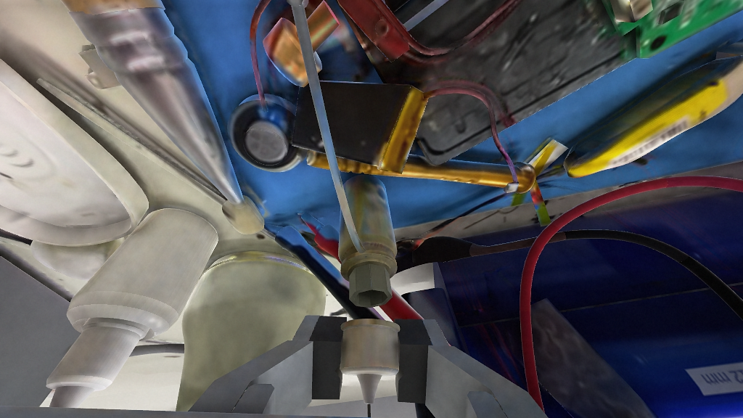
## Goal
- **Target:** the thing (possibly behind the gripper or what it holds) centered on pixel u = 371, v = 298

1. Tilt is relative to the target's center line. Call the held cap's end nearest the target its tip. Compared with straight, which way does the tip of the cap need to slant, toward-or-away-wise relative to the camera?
Away from the camera
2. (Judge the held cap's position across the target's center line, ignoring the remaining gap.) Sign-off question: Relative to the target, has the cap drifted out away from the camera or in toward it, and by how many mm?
Out away from the camera, 10 mm
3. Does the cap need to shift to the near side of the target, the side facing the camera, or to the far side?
near
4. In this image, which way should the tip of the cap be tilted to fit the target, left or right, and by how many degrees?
Left, 5 degrees
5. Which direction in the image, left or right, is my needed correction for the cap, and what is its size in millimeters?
Right, 1 mm
